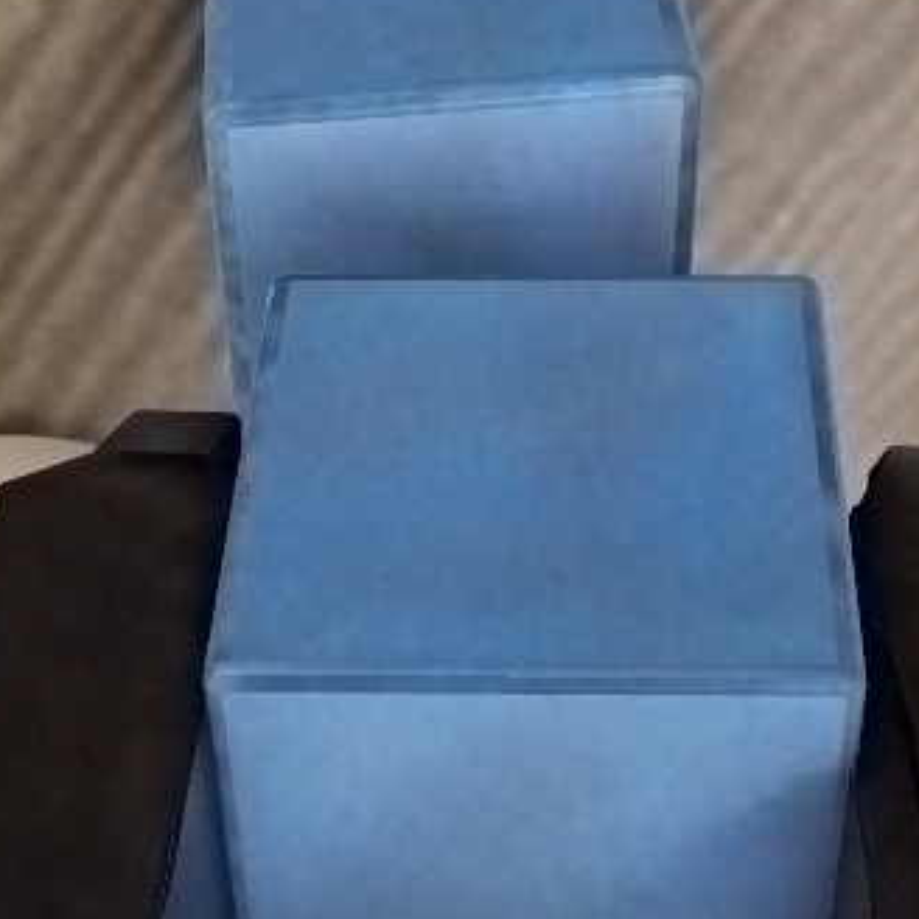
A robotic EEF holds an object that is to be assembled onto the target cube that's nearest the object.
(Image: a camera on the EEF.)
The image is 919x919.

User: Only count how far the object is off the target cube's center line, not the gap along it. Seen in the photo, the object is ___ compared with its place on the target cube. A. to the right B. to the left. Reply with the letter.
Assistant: A
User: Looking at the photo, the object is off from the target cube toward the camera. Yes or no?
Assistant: No
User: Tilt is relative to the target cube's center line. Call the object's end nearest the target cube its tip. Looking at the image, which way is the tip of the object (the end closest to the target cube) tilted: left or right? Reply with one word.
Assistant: right
